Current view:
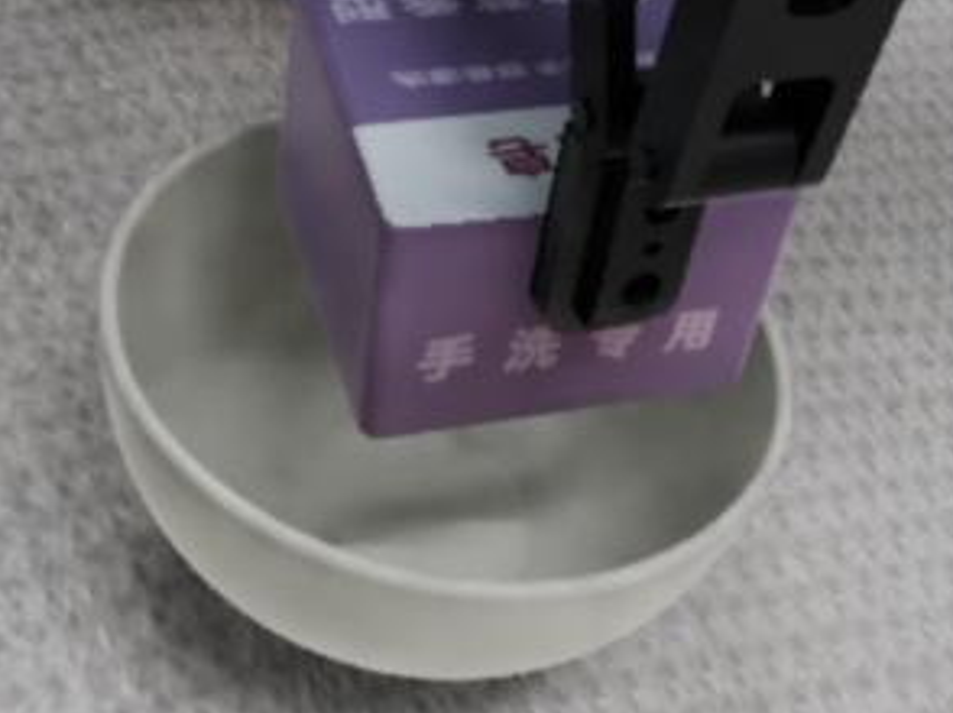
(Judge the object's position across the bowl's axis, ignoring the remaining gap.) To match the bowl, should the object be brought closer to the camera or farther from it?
Closer
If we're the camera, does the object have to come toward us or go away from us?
toward us
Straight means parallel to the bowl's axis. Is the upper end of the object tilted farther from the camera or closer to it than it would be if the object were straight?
closer
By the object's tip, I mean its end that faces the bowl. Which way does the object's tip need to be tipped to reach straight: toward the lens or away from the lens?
Toward the lens, by 2°.
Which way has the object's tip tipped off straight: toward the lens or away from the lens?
Away from the lens, by 2°.
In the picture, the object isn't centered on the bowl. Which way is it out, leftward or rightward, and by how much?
Rightward, 6.3 mm
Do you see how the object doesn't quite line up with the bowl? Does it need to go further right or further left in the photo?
It needs to go further left.
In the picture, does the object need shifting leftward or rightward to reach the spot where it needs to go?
It needs shifting leftward.
